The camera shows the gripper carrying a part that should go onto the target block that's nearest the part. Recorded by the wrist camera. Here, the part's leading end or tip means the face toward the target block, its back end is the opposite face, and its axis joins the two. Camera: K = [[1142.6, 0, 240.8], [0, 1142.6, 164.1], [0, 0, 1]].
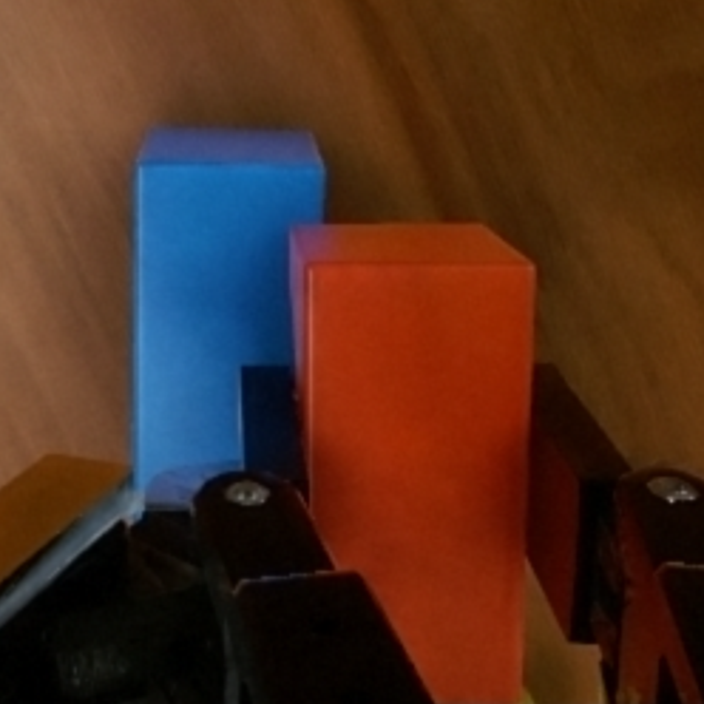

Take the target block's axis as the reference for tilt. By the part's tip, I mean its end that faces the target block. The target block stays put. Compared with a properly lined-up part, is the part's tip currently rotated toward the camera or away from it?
The tip is rotated 6° away from the camera.
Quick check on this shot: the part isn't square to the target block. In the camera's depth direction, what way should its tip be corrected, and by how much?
Toward the camera, 6°
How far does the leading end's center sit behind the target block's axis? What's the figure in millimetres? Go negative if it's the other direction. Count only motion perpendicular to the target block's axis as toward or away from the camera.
+12
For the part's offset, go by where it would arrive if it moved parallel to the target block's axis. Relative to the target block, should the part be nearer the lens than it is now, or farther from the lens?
Nearer
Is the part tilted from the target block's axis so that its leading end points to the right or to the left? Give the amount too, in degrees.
Left, 1°
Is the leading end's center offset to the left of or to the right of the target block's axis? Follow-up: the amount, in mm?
Right, 23 mm
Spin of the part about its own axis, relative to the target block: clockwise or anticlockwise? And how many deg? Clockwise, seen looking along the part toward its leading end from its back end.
Anticlockwise, 2°
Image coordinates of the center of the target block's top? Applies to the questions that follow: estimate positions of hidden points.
[225, 353]
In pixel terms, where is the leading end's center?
[383, 415]
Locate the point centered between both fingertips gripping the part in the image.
[391, 425]
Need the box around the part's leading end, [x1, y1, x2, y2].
[287, 222, 483, 601]
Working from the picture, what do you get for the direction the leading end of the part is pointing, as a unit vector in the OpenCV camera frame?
[-0.01, -0.12, 0.99]
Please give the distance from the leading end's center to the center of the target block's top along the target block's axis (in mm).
4 mm
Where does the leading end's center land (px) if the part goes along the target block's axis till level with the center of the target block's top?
[380, 403]
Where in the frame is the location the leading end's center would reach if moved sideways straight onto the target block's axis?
[225, 364]
